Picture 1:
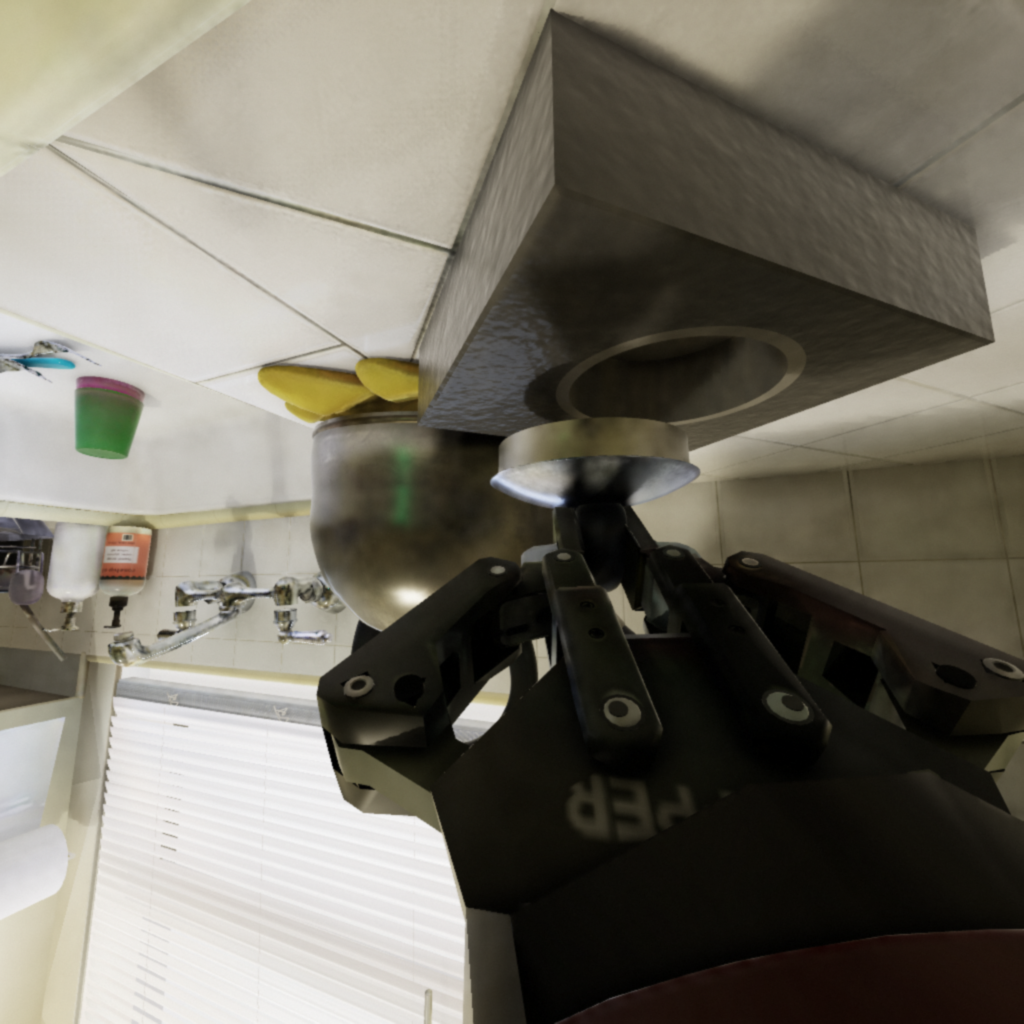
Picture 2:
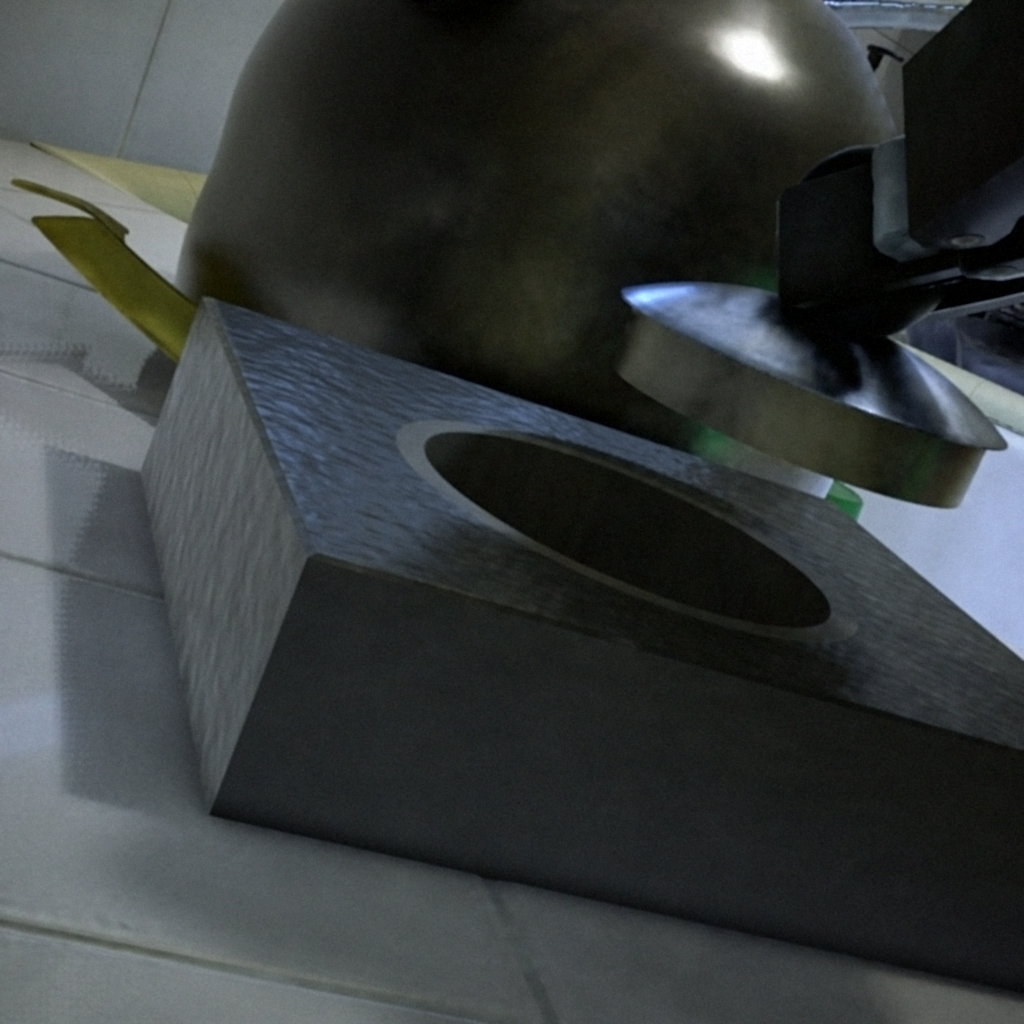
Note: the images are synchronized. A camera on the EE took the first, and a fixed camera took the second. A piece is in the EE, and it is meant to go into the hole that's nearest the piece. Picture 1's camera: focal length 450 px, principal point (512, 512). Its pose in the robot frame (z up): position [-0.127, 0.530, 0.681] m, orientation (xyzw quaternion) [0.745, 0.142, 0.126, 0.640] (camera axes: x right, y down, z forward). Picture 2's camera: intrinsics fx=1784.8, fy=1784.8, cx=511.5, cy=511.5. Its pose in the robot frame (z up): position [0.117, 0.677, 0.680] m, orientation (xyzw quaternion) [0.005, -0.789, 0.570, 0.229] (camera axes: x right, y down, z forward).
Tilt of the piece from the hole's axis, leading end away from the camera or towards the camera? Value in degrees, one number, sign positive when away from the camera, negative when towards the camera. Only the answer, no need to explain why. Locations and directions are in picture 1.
-1

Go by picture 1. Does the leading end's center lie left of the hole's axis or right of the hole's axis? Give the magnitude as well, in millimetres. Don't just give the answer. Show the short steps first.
Leading end at (589, 448), hole at (670, 389)
Gap along the axis ≈ 22.1 mm
Pushed straight in, it lands at (588, 391)
Its miss has a component of 82.5 px left
Scale that way ≈ 2.75 px/mm
Offset = 82.5 / 2.75 = 30.0 mm
=> Left, 30.0 mm

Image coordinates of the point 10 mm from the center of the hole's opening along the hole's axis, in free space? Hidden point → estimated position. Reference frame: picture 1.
(671, 415)

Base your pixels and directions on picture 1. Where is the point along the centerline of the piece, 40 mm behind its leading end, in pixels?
(593, 555)

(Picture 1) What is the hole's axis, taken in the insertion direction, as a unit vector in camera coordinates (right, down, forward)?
[0.00, -0.99, 0.15]

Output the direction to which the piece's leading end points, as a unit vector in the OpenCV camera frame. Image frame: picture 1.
[-0.01, -0.99, 0.13]

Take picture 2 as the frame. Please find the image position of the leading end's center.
(785, 430)

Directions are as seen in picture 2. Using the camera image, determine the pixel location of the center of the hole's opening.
(628, 523)

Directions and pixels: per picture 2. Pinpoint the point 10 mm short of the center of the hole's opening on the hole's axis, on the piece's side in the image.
(650, 471)

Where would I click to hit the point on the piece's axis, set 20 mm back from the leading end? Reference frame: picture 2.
(828, 328)

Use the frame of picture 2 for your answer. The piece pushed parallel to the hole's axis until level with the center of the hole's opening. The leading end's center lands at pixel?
(737, 538)
